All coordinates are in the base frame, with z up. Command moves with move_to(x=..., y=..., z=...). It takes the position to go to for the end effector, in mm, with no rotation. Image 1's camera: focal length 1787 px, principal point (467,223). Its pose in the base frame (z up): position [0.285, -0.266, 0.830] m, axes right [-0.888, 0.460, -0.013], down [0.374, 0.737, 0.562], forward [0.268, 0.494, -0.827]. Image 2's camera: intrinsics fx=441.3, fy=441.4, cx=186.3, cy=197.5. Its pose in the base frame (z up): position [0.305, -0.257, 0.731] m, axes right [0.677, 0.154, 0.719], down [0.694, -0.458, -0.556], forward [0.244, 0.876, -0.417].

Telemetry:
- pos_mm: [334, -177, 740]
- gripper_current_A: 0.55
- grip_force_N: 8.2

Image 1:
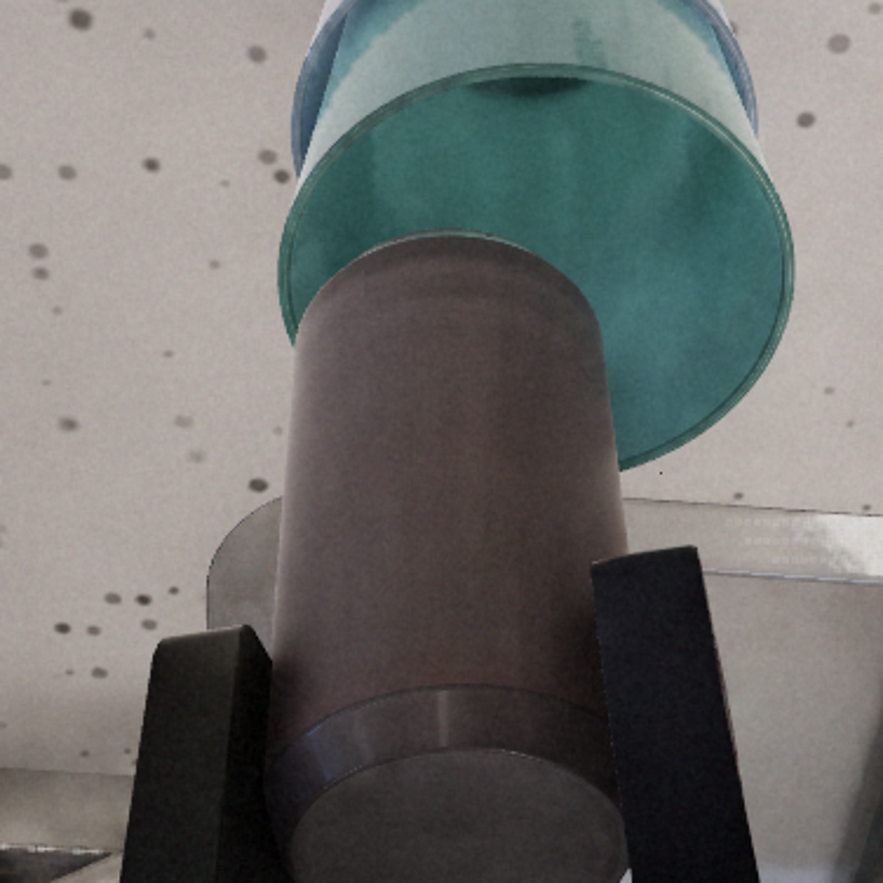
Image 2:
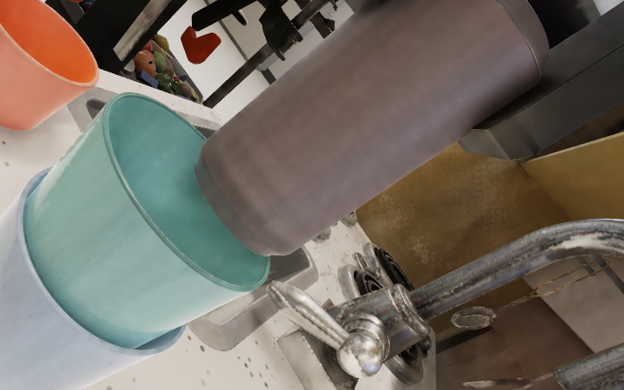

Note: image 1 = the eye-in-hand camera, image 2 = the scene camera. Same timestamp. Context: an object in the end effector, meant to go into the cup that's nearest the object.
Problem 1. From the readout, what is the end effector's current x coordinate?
334 mm
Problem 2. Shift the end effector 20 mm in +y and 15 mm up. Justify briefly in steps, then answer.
Now at [334, -177, 740]
Move by [0, 20, 15]
x: 334 + 0 = 334
y: -177 + 20 = -157
z: 740 + 15 = 755
Final answer: move_to(x=334, y=-157, z=755)
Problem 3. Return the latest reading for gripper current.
0.55 A
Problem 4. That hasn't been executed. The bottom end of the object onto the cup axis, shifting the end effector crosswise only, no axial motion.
move_to(x=326, y=-175, z=740)
